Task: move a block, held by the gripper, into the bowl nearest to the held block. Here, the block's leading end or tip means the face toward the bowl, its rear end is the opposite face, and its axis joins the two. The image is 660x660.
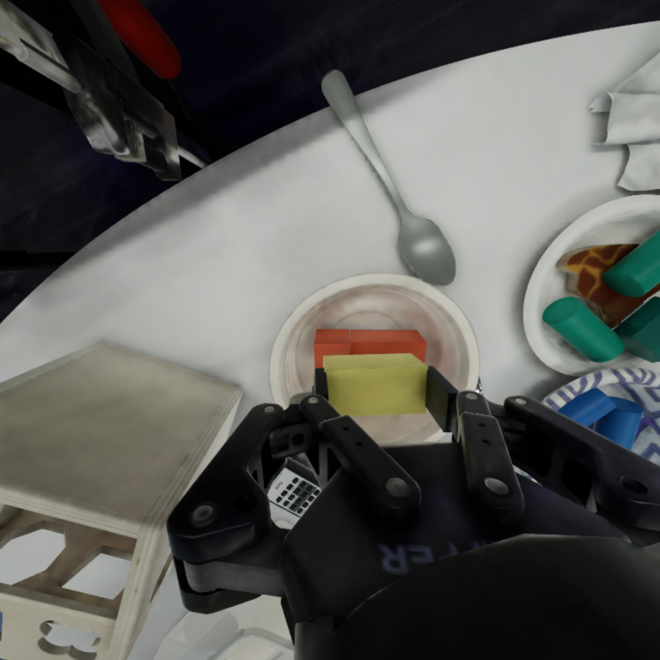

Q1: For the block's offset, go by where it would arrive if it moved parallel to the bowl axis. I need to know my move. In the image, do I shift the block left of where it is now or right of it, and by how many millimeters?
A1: Right of it, 4 mm

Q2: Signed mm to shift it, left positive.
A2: -4 mm

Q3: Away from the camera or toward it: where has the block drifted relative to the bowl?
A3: Toward it

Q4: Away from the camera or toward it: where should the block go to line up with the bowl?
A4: Away from it

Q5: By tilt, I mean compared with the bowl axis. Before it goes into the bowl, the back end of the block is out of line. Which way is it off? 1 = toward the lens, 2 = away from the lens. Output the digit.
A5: 1

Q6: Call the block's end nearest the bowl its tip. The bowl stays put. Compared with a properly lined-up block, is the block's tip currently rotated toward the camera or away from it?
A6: The tip is rotated 6° away from the camera.

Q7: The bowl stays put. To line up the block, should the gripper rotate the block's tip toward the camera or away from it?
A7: Rotate the tip 6° toward the camera.

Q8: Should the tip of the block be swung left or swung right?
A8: It should be swung right.

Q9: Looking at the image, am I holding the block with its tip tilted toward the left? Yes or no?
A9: Yes

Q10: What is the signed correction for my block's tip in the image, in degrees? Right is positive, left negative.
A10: 5°
